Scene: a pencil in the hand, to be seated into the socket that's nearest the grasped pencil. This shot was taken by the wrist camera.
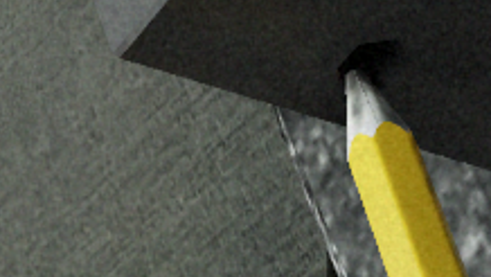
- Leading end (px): [353, 72]
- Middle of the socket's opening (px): [372, 66]
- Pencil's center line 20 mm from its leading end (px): [407, 220]
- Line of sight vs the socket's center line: 51.9 deg
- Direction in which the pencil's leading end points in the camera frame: [-0.23, -0.73, 0.64]
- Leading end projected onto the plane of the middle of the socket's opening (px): [350, 64]
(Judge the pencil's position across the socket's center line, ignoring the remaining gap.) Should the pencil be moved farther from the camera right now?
Yes
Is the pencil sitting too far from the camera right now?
No
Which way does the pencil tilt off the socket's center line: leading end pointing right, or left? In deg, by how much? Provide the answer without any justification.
Right, 3.7 deg
